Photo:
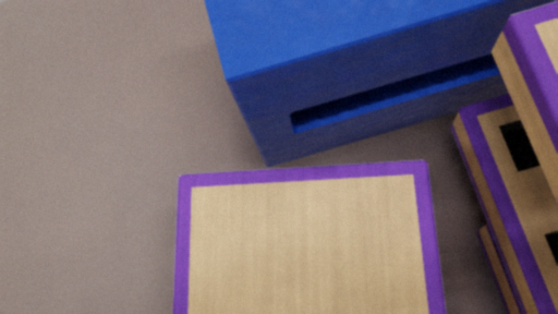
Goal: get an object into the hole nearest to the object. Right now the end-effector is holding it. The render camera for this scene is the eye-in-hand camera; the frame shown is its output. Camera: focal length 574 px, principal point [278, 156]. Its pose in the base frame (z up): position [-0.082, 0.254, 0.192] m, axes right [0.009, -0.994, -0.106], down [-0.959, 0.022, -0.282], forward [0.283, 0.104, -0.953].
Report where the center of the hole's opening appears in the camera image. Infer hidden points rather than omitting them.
[401, 92]

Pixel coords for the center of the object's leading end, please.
[302, 175]

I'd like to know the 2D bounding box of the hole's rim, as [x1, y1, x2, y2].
[289, 45, 520, 134]

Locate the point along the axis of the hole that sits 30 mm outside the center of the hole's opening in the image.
[436, 189]

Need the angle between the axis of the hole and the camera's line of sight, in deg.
70.2°

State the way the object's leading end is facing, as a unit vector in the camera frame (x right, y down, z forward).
[-0.03, -0.94, 0.35]

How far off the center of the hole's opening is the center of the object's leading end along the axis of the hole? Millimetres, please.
18.0 mm

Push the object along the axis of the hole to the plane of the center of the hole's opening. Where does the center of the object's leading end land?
[283, 114]

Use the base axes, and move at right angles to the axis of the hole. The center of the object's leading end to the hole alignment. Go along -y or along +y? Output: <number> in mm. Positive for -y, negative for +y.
+32.9

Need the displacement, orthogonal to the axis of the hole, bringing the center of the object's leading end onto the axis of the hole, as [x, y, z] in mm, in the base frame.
[9.3, -32.9, -9.2]

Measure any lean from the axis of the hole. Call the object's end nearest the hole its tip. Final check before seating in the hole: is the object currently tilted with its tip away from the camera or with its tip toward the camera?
It is tilted with its tip 5.5° away from the camera.

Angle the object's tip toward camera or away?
toward

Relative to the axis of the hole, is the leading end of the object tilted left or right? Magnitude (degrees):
Right, 12.8°

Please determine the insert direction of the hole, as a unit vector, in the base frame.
[0.96, 0.27, 0.00]

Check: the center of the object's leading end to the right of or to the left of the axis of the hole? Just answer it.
Left

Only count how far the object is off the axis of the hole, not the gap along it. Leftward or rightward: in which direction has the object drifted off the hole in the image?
Leftward

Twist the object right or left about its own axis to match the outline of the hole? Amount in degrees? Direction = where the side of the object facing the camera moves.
Left, 0.2°

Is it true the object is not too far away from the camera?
Yes
